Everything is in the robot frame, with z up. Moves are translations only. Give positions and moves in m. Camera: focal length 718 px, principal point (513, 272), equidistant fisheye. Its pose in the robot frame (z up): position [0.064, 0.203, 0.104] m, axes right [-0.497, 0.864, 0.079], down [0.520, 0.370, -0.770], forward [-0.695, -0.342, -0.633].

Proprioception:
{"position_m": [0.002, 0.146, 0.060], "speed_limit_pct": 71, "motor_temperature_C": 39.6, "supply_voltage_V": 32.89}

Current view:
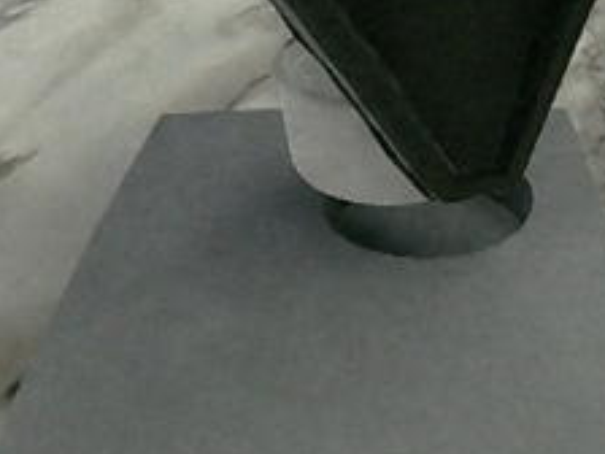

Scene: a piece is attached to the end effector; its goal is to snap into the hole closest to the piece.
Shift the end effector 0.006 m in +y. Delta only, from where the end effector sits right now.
[0.000, 0.006, 0.000]

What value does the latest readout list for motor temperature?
39.6 C

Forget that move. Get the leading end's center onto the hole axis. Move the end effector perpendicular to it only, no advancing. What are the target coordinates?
[-0.002, 0.148, 0.060]
